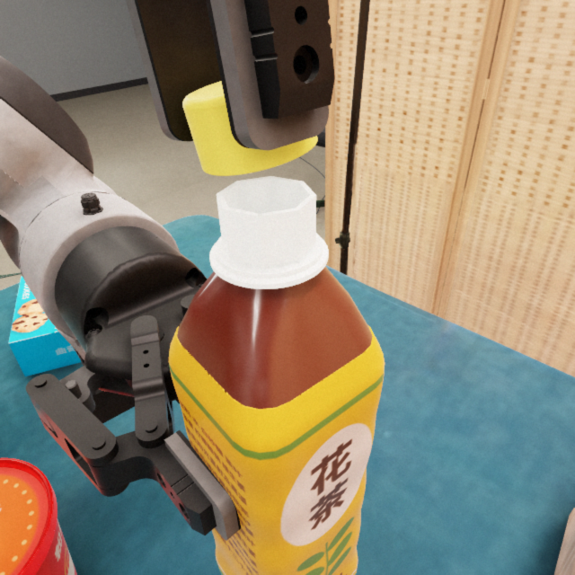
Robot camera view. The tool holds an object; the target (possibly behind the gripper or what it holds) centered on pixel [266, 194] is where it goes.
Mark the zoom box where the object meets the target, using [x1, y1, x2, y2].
[160, 80, 360, 280]
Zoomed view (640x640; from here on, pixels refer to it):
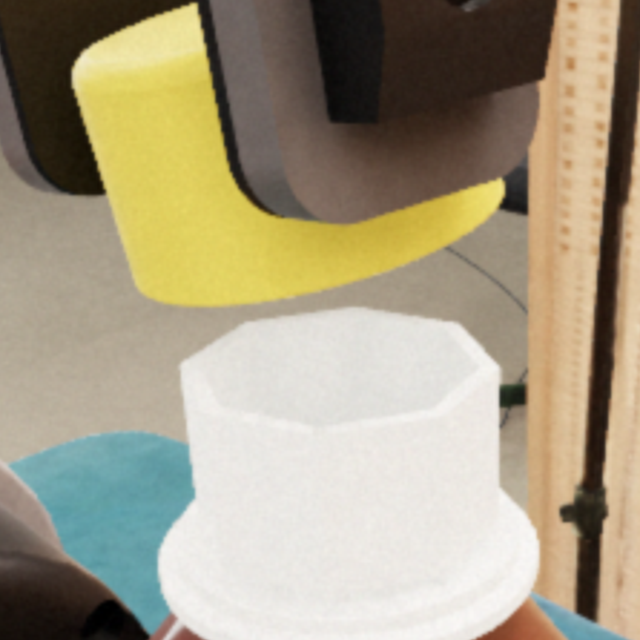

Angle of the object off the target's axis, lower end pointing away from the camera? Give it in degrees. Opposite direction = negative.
-2

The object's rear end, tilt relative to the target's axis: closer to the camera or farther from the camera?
farther

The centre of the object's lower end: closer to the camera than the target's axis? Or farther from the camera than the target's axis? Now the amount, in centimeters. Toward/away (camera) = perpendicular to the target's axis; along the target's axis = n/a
farther, 0.9 cm

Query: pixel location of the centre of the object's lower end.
(318, 232)

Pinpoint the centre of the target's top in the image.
(339, 365)

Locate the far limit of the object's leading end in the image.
(317, 185)

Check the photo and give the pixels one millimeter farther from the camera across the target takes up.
4.9

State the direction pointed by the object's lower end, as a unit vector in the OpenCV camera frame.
[0.22, 0.82, 0.53]

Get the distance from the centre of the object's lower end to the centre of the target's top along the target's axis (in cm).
0.8 cm

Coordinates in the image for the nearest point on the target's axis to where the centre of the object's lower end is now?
(333, 268)

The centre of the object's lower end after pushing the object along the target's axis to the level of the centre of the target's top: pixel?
(324, 324)
